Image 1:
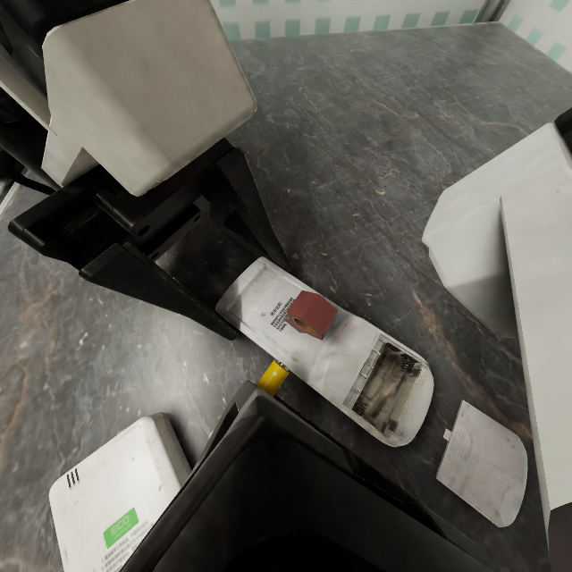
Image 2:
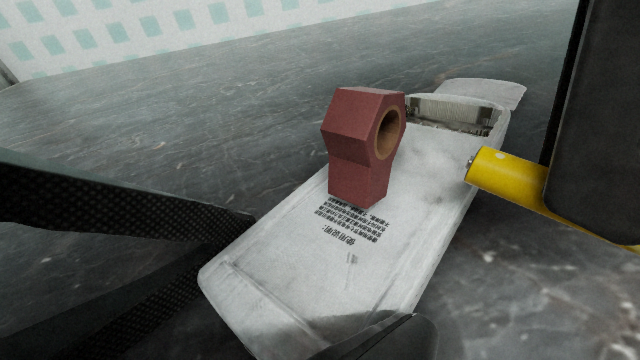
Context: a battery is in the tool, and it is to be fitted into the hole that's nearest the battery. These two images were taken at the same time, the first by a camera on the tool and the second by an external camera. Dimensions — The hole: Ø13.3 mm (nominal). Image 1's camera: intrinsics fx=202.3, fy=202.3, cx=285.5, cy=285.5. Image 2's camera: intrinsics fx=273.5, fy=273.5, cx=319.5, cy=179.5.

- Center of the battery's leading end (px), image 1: (283,363)
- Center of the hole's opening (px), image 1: (304,326)
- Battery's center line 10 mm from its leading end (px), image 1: (271,380)
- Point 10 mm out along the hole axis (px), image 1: (293,341)
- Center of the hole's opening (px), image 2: (388,133)
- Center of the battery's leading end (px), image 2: (468,161)
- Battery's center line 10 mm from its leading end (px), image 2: (511,178)
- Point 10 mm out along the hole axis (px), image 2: (422,140)
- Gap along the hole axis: 21.4 mm
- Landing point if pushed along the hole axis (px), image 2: (391,142)
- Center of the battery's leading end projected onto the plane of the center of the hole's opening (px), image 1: (306,329)

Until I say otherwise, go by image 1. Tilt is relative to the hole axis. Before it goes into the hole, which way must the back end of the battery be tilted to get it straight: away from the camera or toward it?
The back end must be tilted 9° toward the camera.

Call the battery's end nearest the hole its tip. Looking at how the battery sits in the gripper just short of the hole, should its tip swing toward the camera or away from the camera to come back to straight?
Its tip should swing 9° away from the camera.

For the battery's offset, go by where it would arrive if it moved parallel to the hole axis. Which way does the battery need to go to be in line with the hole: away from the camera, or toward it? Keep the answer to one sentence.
It needs to go toward the camera.
